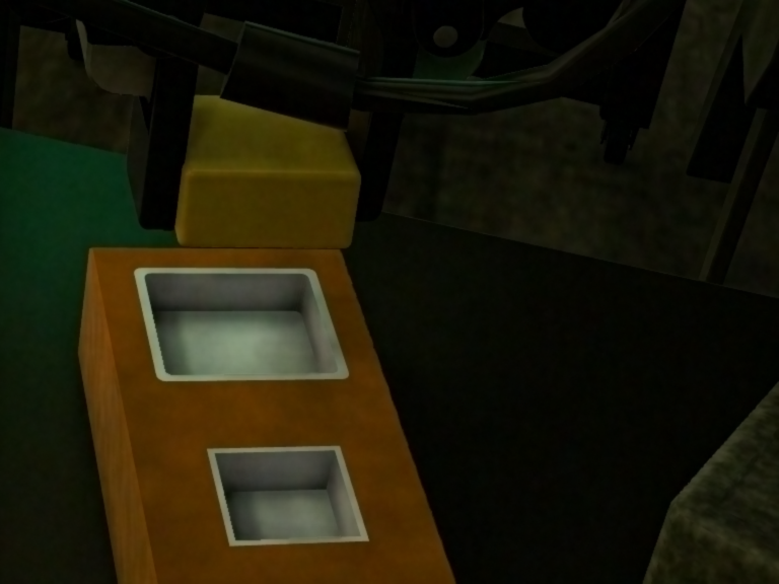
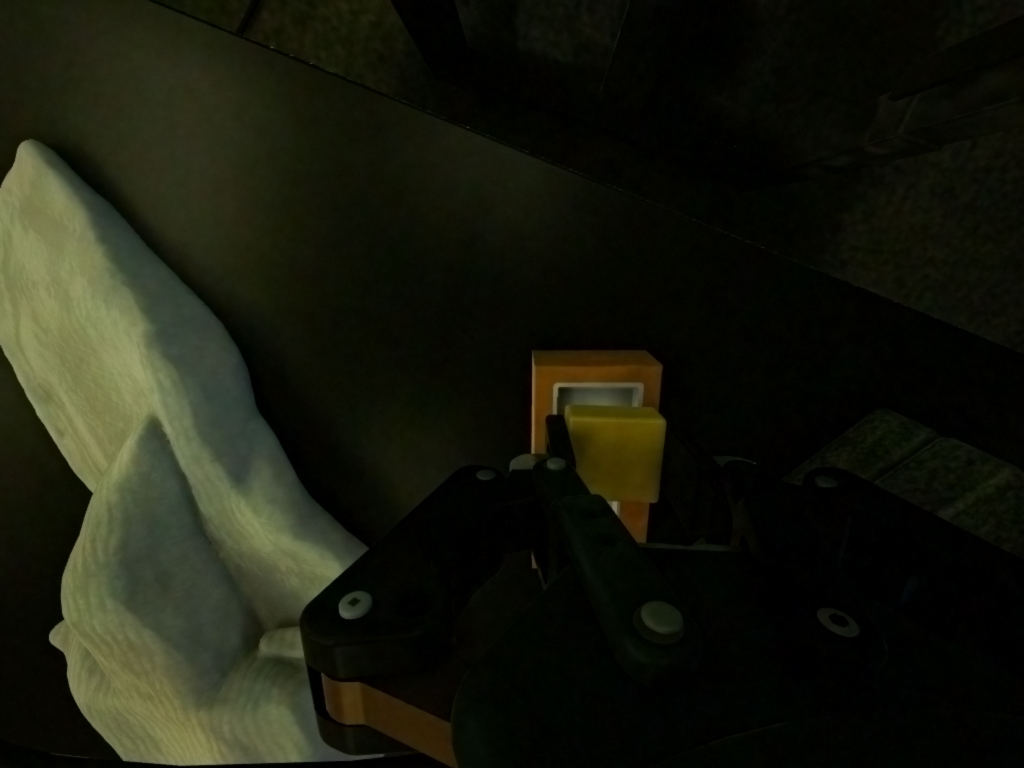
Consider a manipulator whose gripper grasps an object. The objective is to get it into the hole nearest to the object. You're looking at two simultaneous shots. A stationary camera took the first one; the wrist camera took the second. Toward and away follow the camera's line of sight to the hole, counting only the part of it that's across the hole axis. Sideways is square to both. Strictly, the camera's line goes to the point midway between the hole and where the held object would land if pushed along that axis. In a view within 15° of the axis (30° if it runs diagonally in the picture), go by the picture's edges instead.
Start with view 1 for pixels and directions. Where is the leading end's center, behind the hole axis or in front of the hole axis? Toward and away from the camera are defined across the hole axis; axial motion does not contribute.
Behind
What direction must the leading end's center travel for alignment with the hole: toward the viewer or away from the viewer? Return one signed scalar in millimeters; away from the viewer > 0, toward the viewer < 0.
-1.5
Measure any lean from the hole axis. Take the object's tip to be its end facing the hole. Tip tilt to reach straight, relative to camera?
4° away from the camera.
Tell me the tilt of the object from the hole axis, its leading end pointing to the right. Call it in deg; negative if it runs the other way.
2
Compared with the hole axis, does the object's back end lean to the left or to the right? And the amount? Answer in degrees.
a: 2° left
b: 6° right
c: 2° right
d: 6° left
a
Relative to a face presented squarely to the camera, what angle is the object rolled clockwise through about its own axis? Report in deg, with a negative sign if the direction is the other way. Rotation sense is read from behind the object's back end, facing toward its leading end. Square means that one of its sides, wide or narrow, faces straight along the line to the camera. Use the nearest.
-12
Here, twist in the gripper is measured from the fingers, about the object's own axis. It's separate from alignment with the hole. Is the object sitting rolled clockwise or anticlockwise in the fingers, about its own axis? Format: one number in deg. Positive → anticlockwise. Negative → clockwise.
-1
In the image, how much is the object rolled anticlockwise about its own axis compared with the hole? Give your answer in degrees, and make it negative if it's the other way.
-2
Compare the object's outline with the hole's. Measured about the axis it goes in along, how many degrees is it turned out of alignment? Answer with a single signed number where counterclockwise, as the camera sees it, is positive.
-2 degrees
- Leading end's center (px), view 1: (253, 207)
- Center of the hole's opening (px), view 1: (239, 322)
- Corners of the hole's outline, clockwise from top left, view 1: (143, 273), (307, 273), (339, 373), (166, 375)
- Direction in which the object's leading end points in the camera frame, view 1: [-0.14, 0.83, 0.53]
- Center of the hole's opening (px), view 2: (596, 422)
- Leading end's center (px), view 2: (606, 444)
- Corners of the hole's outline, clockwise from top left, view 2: (557, 386), (639, 386), (633, 456), (555, 456)
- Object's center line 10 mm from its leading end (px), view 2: (611, 454)
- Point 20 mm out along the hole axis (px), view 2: (605, 442)
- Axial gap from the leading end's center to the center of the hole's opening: 26.0 mm
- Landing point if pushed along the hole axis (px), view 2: (595, 418)
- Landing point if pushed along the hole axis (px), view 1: (235, 316)
